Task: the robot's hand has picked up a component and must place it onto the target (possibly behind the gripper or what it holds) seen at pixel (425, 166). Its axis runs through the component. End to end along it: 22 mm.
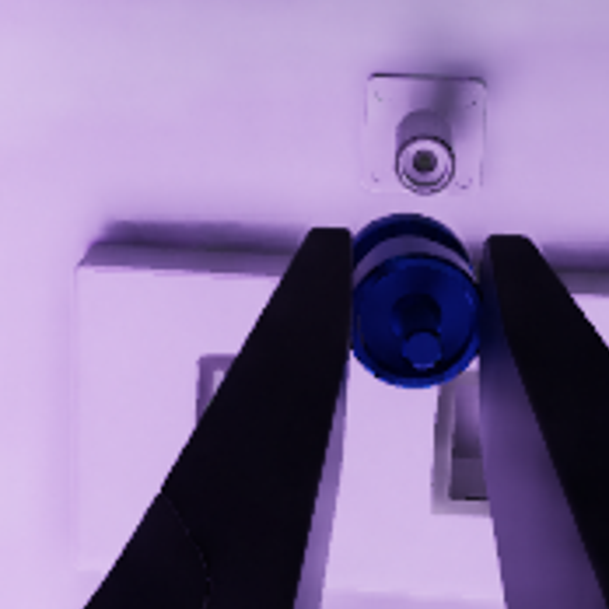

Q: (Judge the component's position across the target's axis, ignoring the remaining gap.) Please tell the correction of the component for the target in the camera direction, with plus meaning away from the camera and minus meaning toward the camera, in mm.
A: -3.3 mm
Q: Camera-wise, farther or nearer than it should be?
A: Farther
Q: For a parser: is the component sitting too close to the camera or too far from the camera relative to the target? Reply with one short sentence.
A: It is too far from the camera.
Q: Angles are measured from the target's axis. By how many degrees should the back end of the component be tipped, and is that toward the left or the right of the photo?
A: 4.7°, toward the left.
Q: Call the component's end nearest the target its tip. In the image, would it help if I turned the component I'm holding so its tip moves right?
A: Yes
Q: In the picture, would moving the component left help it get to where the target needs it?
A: No
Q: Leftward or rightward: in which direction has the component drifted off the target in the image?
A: Leftward
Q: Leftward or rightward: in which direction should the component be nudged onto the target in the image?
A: Rightward
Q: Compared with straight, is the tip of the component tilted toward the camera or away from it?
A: The tip is tilted 5.0° away from the camera.
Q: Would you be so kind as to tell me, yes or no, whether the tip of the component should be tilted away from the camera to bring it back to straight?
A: No
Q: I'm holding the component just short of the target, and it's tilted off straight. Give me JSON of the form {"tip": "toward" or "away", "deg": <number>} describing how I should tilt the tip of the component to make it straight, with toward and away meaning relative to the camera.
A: {"tip": "toward", "deg": 5.0}
